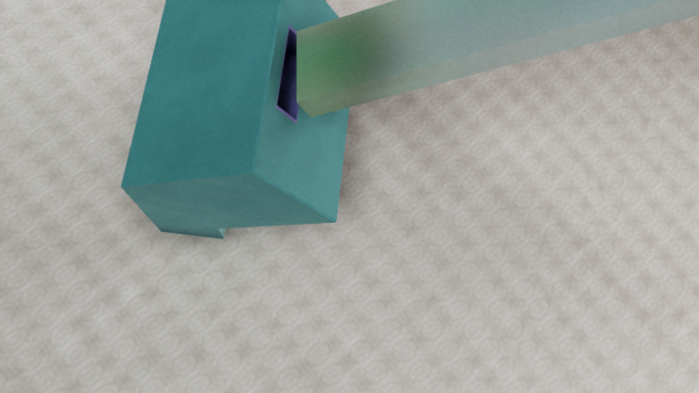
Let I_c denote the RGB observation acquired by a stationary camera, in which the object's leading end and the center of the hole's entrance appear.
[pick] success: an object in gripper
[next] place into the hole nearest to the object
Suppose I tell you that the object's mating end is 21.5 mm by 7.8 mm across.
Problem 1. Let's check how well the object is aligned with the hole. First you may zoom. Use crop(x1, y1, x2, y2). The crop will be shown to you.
crop(260, 0, 630, 370)
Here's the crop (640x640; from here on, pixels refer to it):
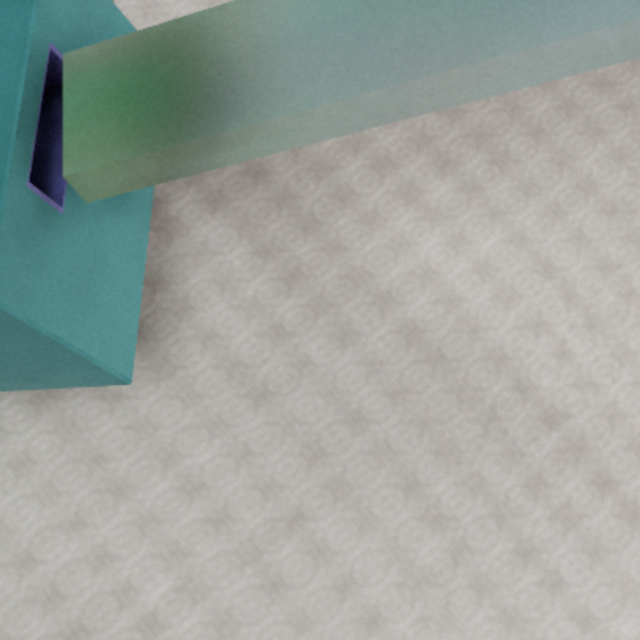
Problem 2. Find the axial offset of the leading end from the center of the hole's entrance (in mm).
2.5 mm
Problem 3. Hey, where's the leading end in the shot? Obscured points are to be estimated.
(73, 128)
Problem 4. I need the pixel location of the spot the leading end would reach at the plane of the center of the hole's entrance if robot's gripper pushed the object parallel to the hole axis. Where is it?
(59, 131)
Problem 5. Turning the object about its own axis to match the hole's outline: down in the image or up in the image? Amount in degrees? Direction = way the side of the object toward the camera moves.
down, 1 degree
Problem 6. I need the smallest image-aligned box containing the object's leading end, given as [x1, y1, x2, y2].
[60, 54, 86, 203]
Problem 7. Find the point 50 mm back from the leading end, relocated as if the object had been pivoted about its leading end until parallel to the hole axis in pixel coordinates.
(413, 60)
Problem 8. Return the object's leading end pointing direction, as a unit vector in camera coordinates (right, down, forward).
[-0.93, 0.19, 0.32]
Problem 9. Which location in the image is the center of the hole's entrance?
(56, 127)
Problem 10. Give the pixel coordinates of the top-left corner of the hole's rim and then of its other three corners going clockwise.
(50, 47), (80, 78), (62, 207), (28, 181)
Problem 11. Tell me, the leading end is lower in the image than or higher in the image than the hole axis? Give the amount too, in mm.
lower, 0.5 mm
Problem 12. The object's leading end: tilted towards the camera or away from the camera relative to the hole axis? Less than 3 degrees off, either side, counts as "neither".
towards
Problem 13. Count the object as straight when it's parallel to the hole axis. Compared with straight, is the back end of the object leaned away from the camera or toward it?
Away from the camera
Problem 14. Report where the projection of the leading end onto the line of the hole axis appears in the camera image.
(70, 125)
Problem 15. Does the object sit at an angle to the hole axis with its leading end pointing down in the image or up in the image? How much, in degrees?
down, 4 degrees
